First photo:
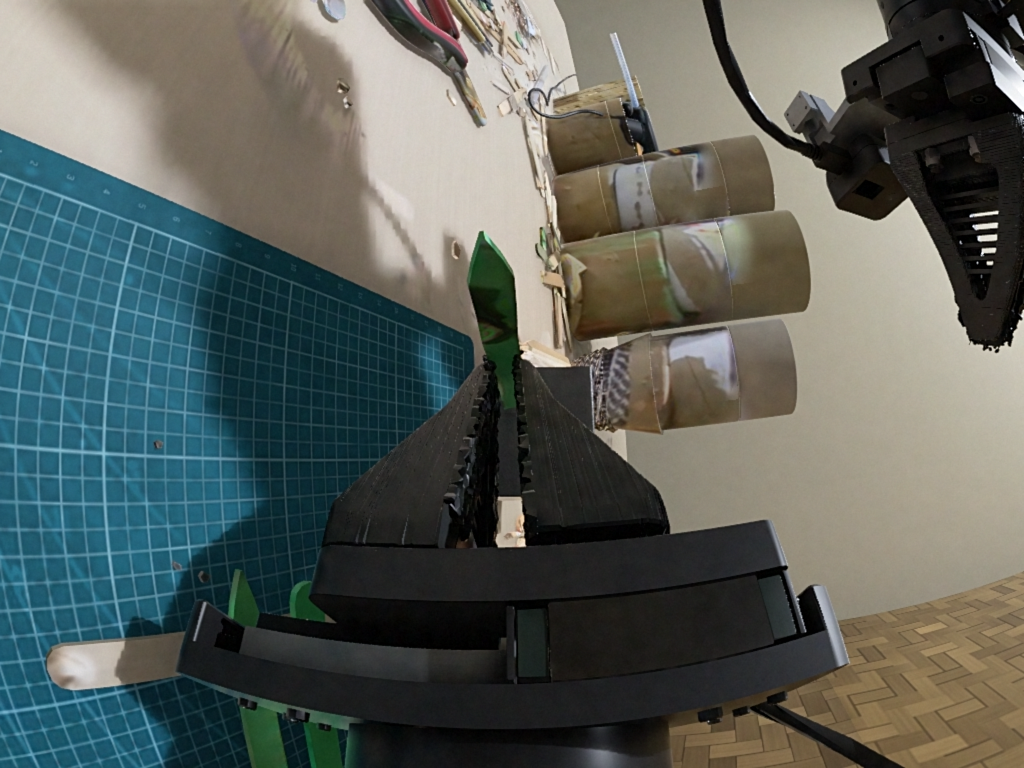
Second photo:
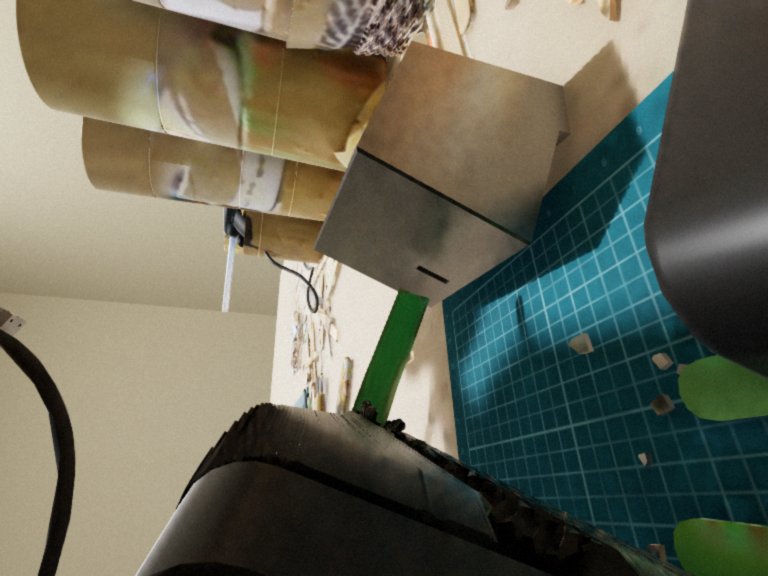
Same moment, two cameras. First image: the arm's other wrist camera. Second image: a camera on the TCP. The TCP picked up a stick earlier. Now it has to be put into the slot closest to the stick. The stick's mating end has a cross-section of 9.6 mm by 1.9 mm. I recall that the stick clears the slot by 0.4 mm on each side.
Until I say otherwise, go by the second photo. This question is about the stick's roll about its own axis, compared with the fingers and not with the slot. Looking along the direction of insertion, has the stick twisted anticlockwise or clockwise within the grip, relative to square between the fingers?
anticlockwise
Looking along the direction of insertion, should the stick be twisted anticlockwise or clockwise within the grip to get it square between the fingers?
clockwise
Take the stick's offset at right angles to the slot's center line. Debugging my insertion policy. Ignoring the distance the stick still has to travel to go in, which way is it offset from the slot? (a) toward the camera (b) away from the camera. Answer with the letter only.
b
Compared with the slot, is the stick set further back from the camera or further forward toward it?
Further back
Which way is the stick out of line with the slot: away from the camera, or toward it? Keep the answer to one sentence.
It is out of line away from the camera.
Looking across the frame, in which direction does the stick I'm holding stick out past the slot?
To the left.
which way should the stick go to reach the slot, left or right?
right
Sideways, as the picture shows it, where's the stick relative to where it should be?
Too far left
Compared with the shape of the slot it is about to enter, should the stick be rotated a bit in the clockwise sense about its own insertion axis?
Yes
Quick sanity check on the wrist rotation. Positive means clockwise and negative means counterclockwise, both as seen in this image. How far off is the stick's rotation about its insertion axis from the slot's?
-11°
